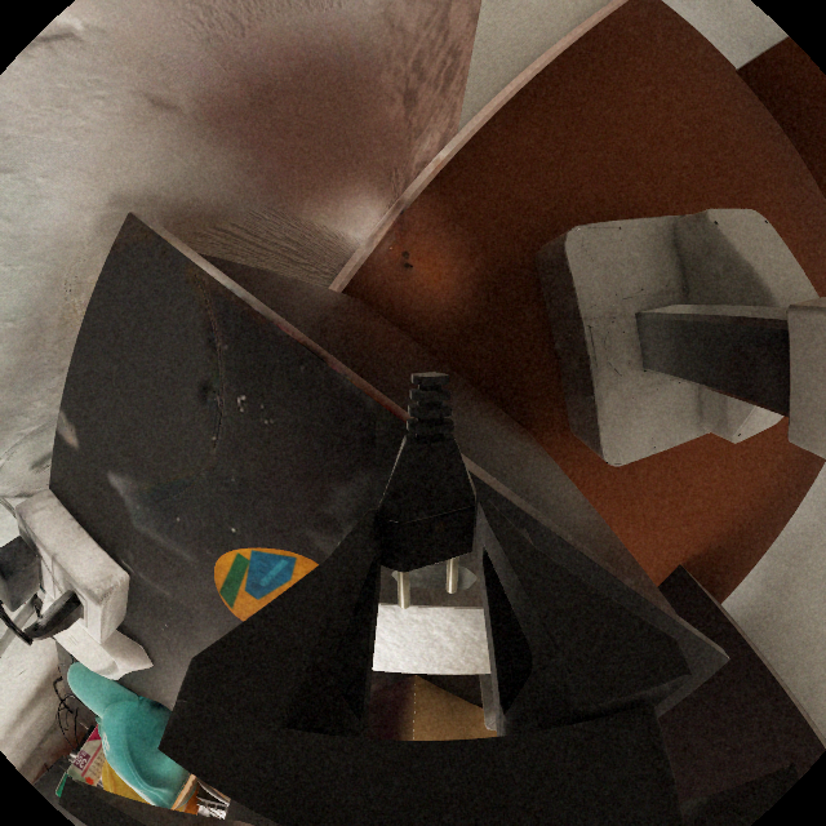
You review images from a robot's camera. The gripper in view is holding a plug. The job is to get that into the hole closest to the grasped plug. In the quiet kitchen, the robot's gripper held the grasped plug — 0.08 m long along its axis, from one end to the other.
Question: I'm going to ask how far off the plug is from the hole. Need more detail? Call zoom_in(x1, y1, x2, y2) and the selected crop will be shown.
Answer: zoom_in(190, 240, 620, 670)
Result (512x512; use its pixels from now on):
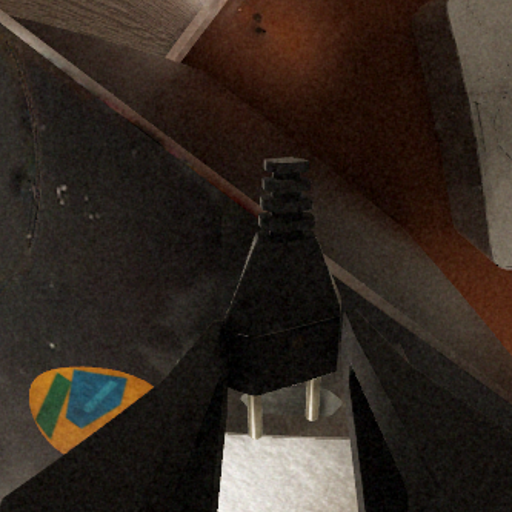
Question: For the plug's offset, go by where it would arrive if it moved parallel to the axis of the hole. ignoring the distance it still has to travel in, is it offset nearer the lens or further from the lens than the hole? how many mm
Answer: nearer the lens, 18.2 mm
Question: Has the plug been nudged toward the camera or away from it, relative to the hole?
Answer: Toward it
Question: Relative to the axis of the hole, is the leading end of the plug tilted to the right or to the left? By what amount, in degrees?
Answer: 4° right
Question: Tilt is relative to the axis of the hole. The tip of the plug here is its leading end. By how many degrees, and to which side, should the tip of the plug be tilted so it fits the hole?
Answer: 4° to the left
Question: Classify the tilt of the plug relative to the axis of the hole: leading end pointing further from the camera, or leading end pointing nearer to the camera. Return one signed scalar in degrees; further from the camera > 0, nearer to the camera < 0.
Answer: -1
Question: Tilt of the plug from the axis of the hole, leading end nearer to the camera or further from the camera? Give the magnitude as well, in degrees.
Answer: 1° nearer
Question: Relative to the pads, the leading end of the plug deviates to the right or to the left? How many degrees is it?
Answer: 1° left
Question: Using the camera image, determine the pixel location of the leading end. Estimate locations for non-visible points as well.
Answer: (284, 429)
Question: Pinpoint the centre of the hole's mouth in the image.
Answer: (291, 401)
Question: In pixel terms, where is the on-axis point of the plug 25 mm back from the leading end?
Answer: (285, 362)
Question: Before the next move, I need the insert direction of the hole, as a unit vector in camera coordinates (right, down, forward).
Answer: [-0.05, 0.97, 0.25]
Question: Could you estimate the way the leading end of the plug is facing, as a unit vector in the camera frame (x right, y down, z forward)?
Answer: [0.01, 0.97, 0.22]
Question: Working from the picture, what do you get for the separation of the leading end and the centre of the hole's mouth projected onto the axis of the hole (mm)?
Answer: 3.4
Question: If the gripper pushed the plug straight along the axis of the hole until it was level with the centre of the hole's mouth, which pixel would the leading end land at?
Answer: (283, 436)
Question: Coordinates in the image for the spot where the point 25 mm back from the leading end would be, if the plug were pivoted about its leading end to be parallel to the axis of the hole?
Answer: (291, 363)
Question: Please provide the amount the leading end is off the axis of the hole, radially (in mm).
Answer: 18.2
